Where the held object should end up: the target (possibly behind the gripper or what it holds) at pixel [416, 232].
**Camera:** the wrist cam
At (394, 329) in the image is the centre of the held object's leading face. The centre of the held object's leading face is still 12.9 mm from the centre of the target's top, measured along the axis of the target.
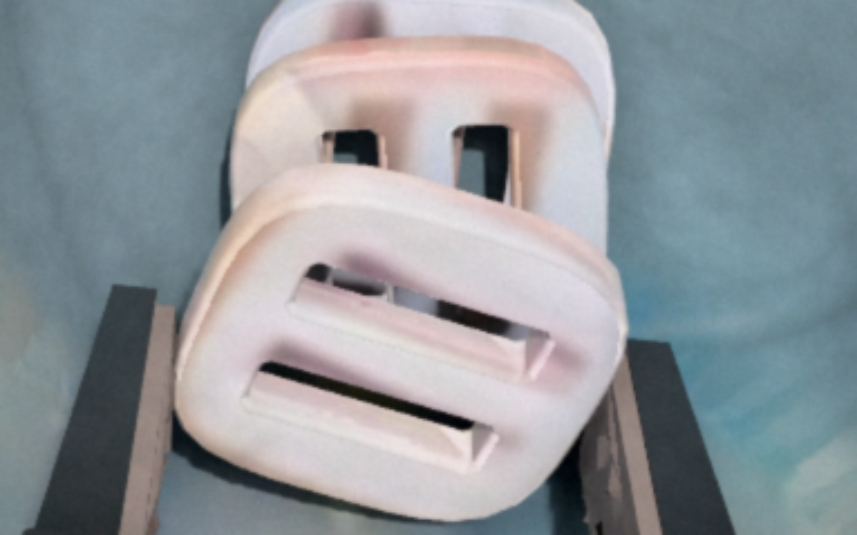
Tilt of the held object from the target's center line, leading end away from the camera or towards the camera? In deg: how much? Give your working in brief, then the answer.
Leading end at (394, 329)
10 mm back along its center line: (393, 403)
If it were straight, that would be at (394, 396)
The difference has a component of 7.7 px away from the camera
At about 8.35 px/mm, that's 7.7 / 8.35 = 0.9 mm
Its back end leans asin(0.9 / 10) = 5° that way, so its leading end points towards the camera
Final answer: Towards, 5 degrees
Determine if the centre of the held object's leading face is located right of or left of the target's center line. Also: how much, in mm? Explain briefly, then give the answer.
Leading end at (394, 329), target at (416, 232)
Gap along the axis ≈ 12.9 mm
Pushed straight on, it lands at (394, 252)
Its miss has a component of 22.3 px left
Scale that way ≈ 9.7 px/mm
Offset = 22.3 / 9.7 = 2.3 mm
Final answer: Left, 2.3 mm
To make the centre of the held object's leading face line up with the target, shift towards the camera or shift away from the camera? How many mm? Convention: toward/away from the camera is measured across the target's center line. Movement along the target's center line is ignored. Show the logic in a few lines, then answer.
Leading end at (394, 329), target at (416, 232)
Gap along the axis ≈ 12.9 mm
Pushed straight on, it lands at (394, 252)
Its miss has a component of 19.3 px away from the camera
Scale that way ≈ 7.94 px/mm
Offset = 19.3 / 7.94 = 2.4 mm
Final answer: Towards, 2.4 mm
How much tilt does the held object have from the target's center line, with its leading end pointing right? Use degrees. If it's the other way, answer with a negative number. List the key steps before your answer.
Leading end at (394, 329)
10 mm back along its center line: (393, 403)
If it were straight, that would be at (394, 396)
The difference has a component of 0.8 px left
At about 10.71 px/mm, that's 0.8 / 10.71 = 0.1 mm
Its back end leans asin(0.1 / 10) = 1° that way, so its leading end points right
Final answer: 1
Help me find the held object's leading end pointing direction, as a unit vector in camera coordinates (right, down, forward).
[0.06, -0.57, 0.82]
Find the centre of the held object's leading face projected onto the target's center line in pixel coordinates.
(417, 309)
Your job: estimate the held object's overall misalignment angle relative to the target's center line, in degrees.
5 degrees
